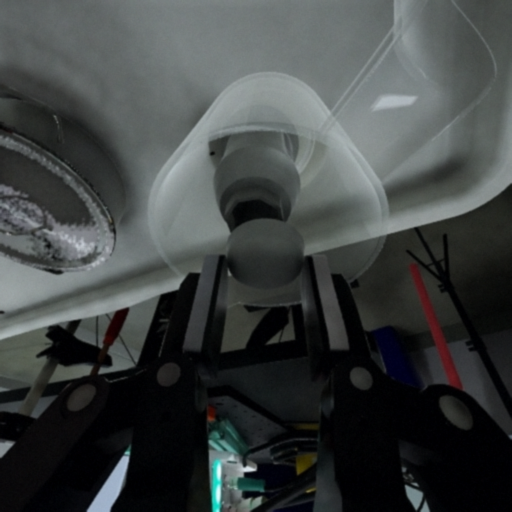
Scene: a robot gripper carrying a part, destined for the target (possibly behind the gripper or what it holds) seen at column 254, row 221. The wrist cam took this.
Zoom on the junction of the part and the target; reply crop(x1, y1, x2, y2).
crop(190, 190, 330, 330)
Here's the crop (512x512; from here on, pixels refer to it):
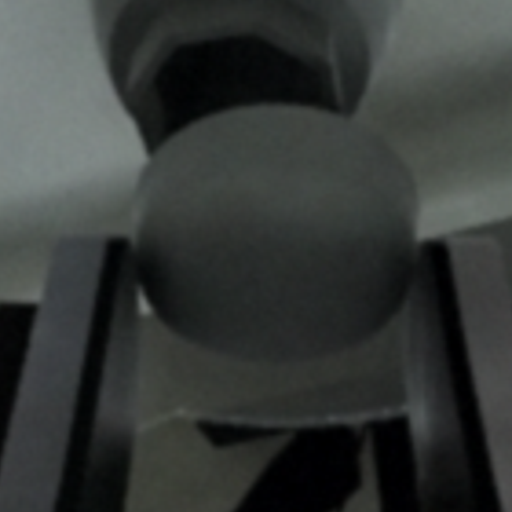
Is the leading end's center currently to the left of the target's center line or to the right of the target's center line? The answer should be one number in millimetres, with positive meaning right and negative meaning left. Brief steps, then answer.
Leading end at (275, 219), target at (235, 113)
Gap along the axis ≈ 10.9 mm
Pushed straight on, it lands at (276, 150)
Its miss has a component of 42.0 px right
Scale that way ≈ 9.06 px/mm
Offset = 42.0 / 9.06 = 4.6 mm
Answer: +4.6
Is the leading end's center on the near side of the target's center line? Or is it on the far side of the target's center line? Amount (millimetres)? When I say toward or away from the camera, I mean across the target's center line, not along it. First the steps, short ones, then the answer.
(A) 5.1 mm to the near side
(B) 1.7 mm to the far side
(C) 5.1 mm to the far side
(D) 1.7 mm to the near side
Leading end at (275, 219), target at (235, 113)
Gap along the axis ≈ 10.9 mm
Pushed straight on, it lands at (276, 150)
Its miss has a component of 35.7 px to the far side
Scale that way ≈ 7.01 px/mm
Offset = 35.7 / 7.01 = 5.1 mm
Answer: C
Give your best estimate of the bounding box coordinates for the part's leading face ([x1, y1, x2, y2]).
[133, 104, 419, 312]
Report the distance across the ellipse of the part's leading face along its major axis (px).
286 px
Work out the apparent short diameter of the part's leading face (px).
208 px
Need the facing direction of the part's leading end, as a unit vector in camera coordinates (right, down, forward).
[0.03, -0.71, 0.71]
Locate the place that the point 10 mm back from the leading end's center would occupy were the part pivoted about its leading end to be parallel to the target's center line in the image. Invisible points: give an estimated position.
(273, 291)
